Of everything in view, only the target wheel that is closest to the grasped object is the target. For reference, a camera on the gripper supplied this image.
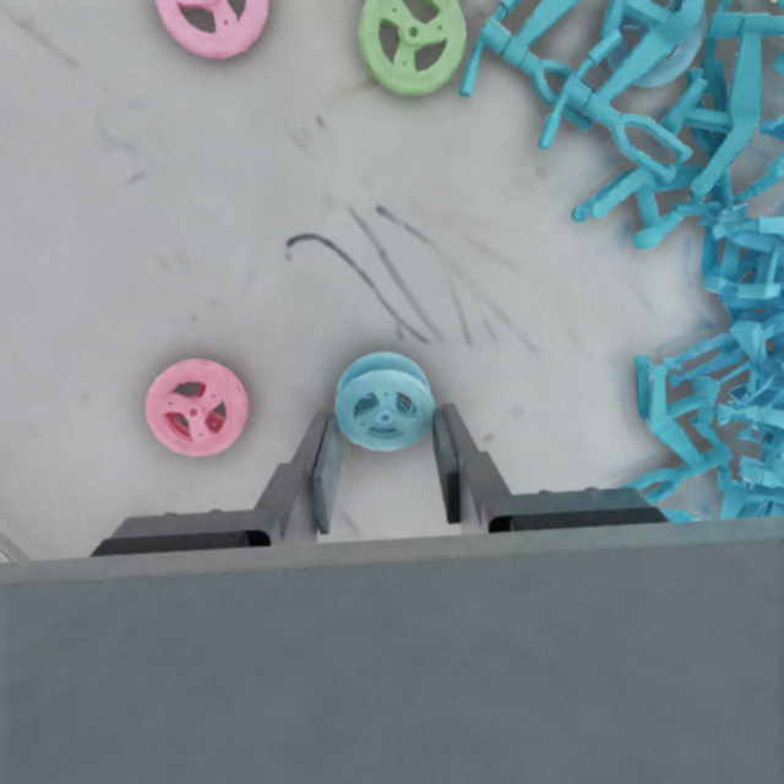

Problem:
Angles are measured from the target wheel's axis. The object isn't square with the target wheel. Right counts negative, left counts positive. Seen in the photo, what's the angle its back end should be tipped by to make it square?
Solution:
-6.6°

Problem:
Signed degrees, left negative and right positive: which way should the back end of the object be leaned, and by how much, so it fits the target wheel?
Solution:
+6.6°

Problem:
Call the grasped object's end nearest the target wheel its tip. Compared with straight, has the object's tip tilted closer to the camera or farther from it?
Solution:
Closer to the camera.

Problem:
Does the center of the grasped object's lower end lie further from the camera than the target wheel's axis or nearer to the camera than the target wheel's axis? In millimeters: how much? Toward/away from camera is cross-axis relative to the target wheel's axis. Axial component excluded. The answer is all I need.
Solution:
0.5 mm further
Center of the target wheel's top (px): (383, 400)
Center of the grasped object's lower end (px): (385, 407)
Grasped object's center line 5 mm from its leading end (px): (385, 417)
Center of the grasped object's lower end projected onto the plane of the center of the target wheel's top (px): (384, 402)
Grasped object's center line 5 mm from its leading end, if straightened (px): (385, 411)
